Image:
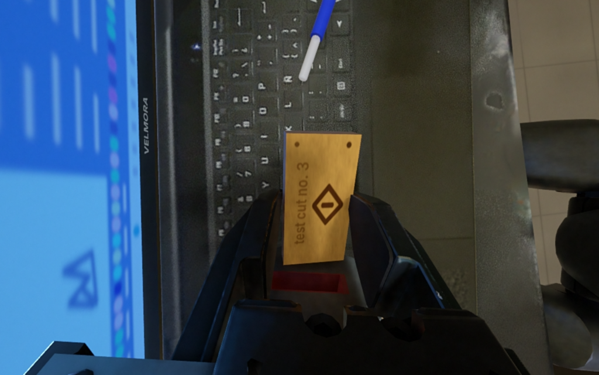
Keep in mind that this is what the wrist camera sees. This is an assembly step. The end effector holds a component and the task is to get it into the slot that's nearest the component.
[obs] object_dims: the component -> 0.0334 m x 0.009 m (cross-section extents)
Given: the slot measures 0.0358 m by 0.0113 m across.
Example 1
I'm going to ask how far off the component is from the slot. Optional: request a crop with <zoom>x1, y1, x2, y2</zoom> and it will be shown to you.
<zoom>170, 70, 400, 300</zoom>
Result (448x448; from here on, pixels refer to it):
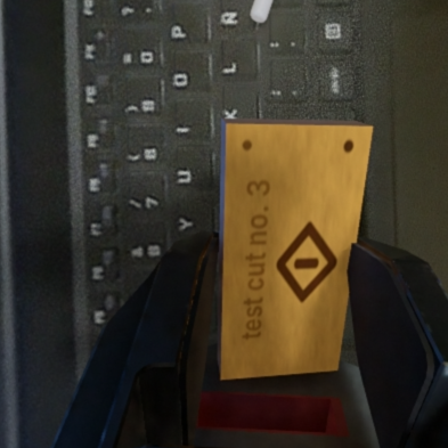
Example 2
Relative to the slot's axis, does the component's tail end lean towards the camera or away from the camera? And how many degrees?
1° towards
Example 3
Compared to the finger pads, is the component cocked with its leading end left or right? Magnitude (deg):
0°
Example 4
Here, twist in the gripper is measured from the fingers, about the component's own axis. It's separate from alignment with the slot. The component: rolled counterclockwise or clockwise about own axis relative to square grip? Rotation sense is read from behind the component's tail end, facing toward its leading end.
Counterclockwise
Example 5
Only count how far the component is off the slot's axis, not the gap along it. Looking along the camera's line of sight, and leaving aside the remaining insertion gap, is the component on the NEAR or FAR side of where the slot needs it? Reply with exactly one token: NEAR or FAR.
FAR
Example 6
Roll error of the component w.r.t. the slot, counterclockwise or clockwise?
Counterclockwise
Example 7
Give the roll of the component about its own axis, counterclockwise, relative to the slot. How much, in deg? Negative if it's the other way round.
11
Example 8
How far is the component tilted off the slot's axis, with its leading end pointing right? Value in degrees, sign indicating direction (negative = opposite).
1
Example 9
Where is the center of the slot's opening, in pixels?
(264, 411)
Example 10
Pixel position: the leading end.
(276, 364)
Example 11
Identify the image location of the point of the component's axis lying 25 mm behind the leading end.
(283, 288)
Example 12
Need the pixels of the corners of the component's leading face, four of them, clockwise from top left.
(217, 359), (326, 350), (337, 370), (220, 381)
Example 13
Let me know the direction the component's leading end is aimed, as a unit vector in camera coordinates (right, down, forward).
[-0.04, 0.93, 0.37]
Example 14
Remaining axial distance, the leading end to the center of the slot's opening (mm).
3.3 mm
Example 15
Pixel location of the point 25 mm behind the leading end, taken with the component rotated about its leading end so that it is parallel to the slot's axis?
(284, 287)
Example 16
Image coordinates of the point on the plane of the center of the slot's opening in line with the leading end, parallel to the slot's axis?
(276, 374)
